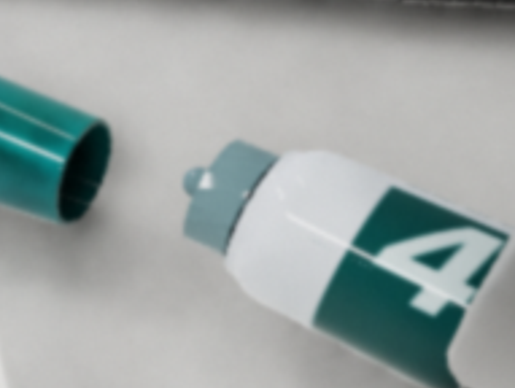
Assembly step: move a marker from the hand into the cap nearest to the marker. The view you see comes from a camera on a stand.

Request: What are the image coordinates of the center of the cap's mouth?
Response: [84, 173]
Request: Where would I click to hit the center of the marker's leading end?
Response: [184, 176]
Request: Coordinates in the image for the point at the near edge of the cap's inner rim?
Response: [65, 167]
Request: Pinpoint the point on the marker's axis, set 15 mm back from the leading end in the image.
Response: [309, 235]
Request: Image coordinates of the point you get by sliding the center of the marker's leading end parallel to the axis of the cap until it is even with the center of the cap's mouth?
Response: [78, 139]
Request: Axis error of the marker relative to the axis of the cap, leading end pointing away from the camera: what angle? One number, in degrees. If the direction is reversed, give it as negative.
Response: 1
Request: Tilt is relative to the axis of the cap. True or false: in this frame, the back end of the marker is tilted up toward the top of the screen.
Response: False
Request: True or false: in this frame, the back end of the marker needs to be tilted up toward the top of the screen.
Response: True
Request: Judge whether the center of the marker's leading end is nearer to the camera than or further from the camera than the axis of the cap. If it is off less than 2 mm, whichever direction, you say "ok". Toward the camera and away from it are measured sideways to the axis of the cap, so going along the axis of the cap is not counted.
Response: Nearer
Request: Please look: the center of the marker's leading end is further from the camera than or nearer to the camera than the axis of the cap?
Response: Nearer
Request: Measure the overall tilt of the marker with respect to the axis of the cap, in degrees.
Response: 6
